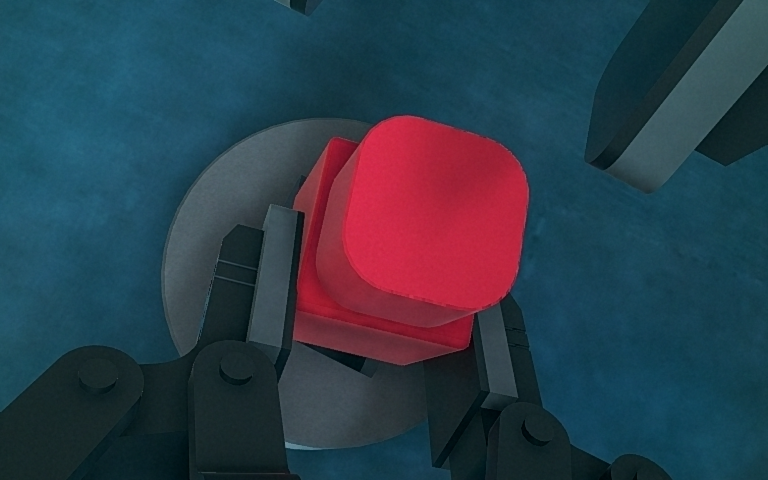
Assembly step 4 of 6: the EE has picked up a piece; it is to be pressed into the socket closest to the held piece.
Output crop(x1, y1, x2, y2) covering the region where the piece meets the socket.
crop(150, 60, 570, 480)
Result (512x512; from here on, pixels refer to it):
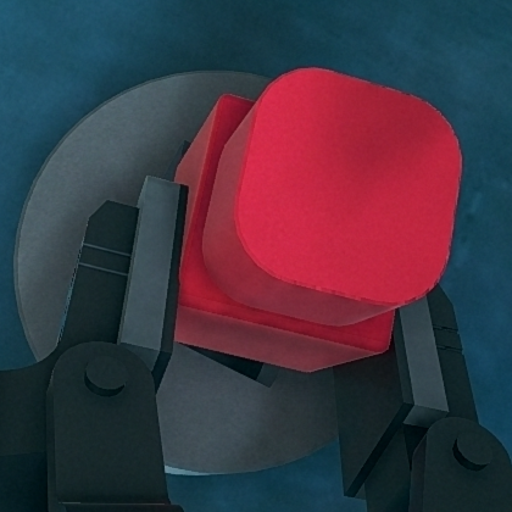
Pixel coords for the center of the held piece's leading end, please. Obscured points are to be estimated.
(245, 267)
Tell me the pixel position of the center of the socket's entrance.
(226, 260)
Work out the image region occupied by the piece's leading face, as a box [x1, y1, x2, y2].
[137, 161, 343, 374]
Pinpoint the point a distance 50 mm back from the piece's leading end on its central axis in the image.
(333, 199)
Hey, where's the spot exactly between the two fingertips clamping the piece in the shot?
(263, 275)
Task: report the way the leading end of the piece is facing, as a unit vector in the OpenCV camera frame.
[-0.27, 0.22, 0.94]
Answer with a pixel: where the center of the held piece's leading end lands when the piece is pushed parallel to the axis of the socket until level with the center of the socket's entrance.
(240, 274)
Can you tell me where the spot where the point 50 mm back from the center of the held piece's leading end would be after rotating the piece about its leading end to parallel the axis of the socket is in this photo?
(299, 188)
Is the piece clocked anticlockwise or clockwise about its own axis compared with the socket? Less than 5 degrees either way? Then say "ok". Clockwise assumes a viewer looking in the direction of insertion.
Anticlockwise
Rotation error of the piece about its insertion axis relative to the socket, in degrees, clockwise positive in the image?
-14
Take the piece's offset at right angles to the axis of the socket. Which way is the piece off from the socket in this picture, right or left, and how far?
Right, 2.6 mm
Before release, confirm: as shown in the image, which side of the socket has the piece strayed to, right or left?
Right
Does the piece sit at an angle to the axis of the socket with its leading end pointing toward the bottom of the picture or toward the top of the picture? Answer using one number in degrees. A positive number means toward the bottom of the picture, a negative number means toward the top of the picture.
-1
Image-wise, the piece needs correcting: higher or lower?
Higher
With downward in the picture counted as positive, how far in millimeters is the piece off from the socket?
+2.3 mm
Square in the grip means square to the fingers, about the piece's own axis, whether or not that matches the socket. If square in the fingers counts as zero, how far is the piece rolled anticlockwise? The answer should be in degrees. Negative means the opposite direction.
-1
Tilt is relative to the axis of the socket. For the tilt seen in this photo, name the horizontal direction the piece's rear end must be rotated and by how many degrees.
Left, 5°
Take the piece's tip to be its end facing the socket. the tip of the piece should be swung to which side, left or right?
right
